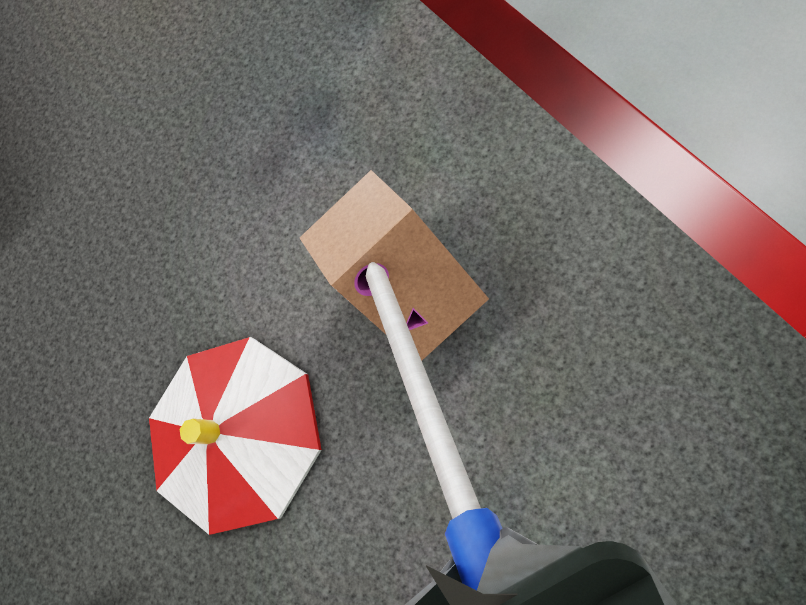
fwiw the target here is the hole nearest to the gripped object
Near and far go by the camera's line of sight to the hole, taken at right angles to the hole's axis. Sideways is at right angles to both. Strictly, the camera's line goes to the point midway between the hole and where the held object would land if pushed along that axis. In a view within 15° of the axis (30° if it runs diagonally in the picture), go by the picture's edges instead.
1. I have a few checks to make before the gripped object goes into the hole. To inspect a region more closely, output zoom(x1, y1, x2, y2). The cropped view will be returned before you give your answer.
zoom(300, 200, 420, 320)
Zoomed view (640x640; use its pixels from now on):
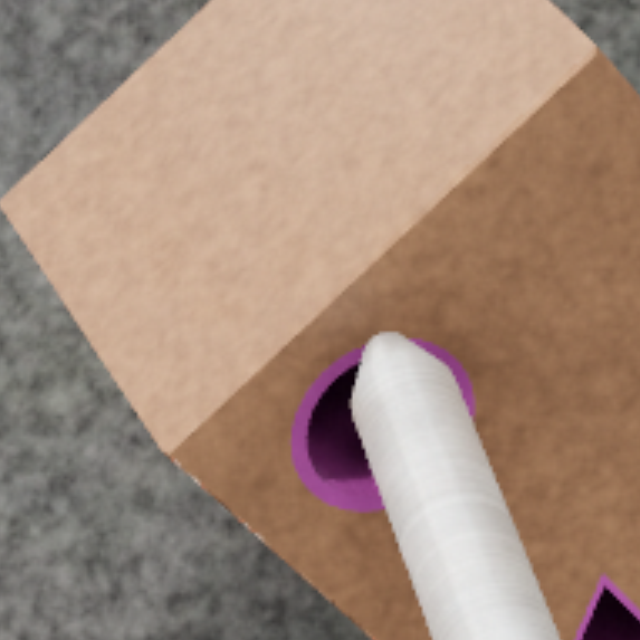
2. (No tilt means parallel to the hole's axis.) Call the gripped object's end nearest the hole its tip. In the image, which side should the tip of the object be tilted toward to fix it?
Left
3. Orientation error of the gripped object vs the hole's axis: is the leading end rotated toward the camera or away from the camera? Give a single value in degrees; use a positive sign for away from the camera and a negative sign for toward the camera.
-1
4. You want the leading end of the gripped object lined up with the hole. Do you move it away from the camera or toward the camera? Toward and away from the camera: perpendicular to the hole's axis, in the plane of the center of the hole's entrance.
away
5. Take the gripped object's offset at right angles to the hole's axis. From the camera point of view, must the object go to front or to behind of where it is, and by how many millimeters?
To behind, 7.7 mm
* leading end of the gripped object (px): (385, 350)
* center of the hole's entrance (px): (383, 425)
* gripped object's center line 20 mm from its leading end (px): (440, 493)
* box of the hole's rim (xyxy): [306, 352, 459, 497]
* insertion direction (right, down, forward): [-0.40, -0.50, 0.76]
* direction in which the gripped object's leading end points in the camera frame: [-0.25, -0.61, 0.75]
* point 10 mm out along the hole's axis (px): (427, 482)
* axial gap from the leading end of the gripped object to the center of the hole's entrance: 2.1 mm
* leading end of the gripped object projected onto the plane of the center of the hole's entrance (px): (376, 338)
